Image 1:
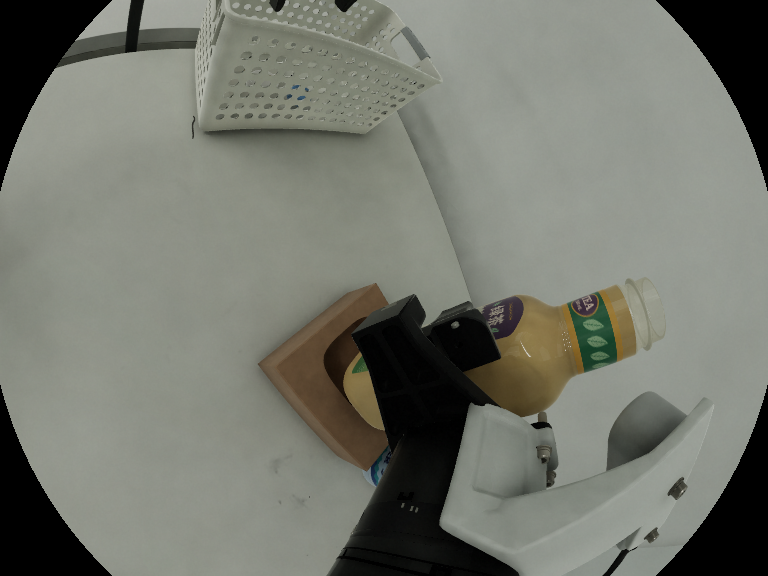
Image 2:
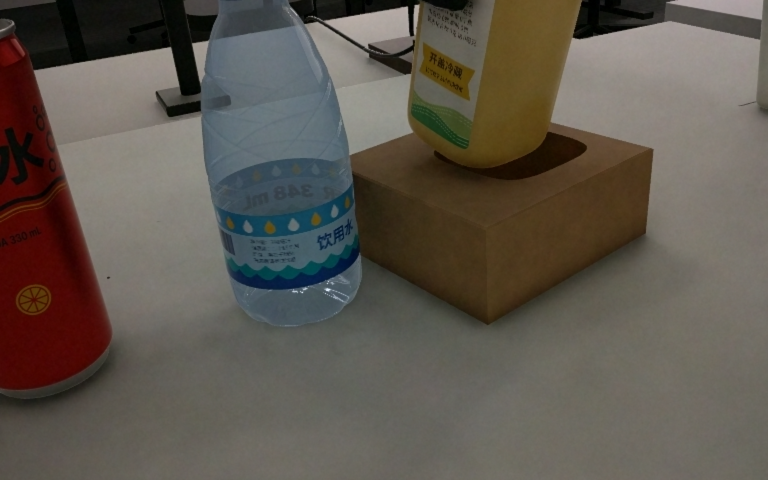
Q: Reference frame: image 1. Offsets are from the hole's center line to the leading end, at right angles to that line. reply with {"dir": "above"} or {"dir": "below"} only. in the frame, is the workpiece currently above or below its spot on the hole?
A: {"dir": "below"}

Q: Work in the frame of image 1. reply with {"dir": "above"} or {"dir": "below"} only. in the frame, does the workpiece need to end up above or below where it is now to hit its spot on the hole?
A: {"dir": "above"}

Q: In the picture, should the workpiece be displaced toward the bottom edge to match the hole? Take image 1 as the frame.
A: No

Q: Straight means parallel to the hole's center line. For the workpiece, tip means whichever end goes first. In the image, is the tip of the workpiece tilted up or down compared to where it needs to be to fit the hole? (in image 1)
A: down

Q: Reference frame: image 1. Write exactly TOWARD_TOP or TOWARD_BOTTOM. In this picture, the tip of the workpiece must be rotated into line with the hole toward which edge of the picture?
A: TOWARD_TOP

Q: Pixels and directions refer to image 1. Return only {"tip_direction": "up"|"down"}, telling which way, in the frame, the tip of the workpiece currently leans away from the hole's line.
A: {"tip_direction": "down"}

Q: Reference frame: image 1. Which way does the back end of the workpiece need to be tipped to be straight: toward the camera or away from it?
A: The back end needs to be tipped toward the camera.

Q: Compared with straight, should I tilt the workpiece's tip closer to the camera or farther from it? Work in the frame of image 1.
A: Farther from the camera.
